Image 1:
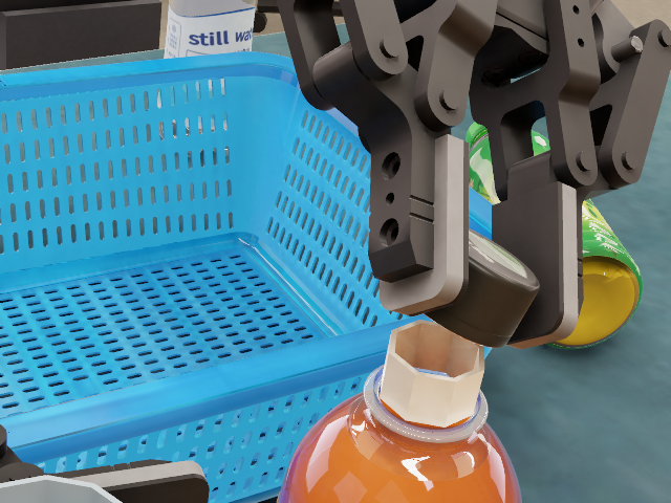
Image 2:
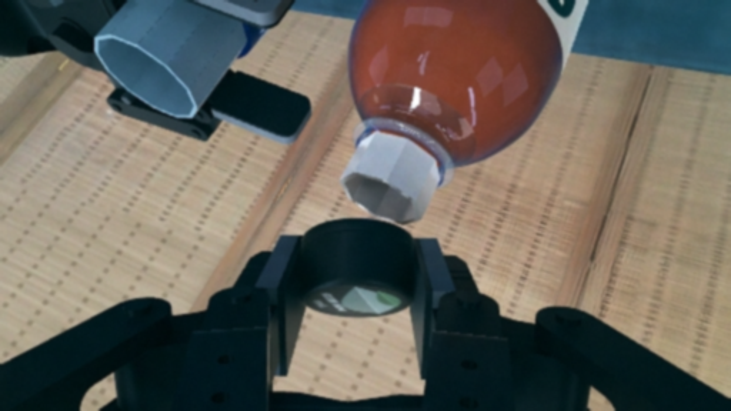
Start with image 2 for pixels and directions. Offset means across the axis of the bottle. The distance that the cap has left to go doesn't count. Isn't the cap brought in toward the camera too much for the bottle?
No
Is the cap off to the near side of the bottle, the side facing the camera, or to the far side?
far
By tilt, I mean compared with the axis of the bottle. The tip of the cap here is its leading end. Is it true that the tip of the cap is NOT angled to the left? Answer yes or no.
no
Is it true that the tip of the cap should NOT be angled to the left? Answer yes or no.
yes
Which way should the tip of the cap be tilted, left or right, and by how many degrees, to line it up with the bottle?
Right, 23 degrees
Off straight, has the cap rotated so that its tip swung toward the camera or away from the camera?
Away from the camera
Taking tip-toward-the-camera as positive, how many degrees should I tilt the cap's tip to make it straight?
7 degrees
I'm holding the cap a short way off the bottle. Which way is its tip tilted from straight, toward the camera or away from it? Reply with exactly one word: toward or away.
away
